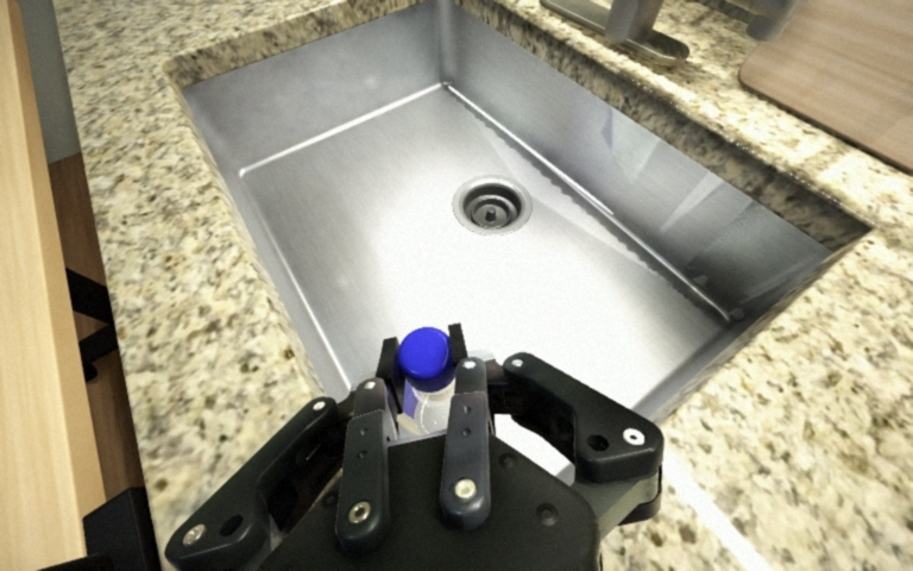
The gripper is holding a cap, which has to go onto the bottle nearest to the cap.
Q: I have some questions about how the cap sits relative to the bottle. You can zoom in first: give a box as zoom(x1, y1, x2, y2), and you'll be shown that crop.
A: zoom(390, 320, 510, 440)
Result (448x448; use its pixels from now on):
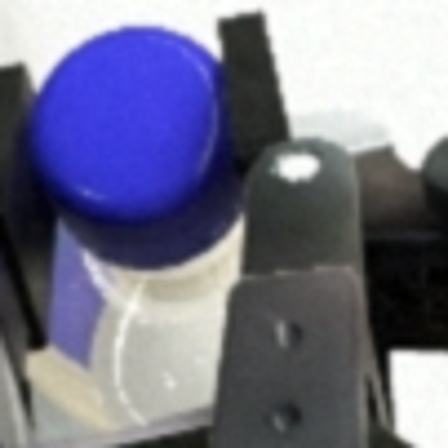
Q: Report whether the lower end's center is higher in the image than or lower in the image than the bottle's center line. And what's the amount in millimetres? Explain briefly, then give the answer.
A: Lower end at (154,169), bottle at (166,193)
Gap along the axis ≈ 7.7 mm
Pushed straight on, it lands at (159,182)
Its miss has a component of 11.6 px toward the top of the picture
Scale that way ≈ 6.66 px/mm
Offset = 11.6 / 6.66 = 1.7 mm
So: Higher, 1.7 mm
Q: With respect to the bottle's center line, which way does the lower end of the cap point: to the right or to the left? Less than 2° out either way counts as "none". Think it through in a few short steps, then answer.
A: Lower end at (154,169)
10 mm back along its center line: (142,141)
If it were straight, that would be at (147,150)
The difference has a component of 5.2 px to the left
At about 7.19 px/mm, that's 5.2 / 7.19 = 0.7 mm
Its tail end leans asin(0.7 / 10) = 4° that way, so its lower end points to the right
So: Right
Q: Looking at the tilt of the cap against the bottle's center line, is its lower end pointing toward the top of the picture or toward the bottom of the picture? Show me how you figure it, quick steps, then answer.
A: Lower end at (154,169)
10 mm back along its center line: (142,141)
If it were straight, that would be at (147,150)
The difference has a component of 9.0 px toward the top of the picture
At about 7.12 px/mm, that's 9.0 / 7.12 = 1.3 mm
Its tail end leans asin(1.3 / 10) = 7° that way, so its lower end points toward the bottom of the picture
So: Down
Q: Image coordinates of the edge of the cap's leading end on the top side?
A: (160,75)
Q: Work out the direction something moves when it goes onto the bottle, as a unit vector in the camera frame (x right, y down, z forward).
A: [0.03, 0.47, 0.88]
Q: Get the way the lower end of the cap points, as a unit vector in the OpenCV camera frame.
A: [0.10, 0.58, 0.81]
